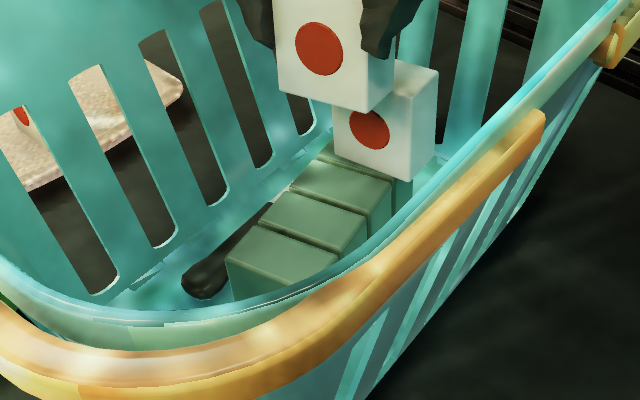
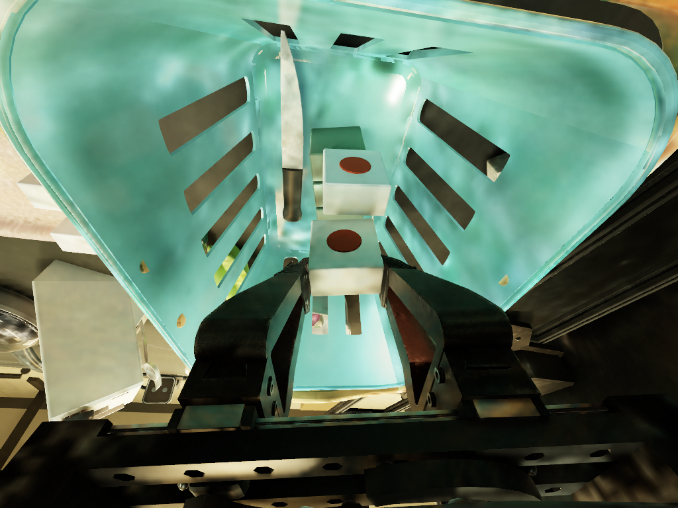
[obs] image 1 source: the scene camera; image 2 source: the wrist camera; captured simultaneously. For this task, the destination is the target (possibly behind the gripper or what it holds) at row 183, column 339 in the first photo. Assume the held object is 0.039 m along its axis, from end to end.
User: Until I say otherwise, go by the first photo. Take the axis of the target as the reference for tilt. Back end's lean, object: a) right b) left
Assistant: a
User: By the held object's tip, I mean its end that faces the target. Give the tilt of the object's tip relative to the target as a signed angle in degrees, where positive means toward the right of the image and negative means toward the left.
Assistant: -2°
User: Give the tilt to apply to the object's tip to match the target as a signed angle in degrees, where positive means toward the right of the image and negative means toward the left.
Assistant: +2°
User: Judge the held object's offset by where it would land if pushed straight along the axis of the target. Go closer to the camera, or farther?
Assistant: Closer.
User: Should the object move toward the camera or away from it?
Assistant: toward
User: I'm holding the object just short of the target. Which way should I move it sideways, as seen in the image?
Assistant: Left.
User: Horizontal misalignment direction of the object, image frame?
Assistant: right
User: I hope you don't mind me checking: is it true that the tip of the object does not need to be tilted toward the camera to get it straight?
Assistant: Yes
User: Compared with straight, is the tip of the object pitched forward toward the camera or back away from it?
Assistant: The tip is pitched forward toward the camera.
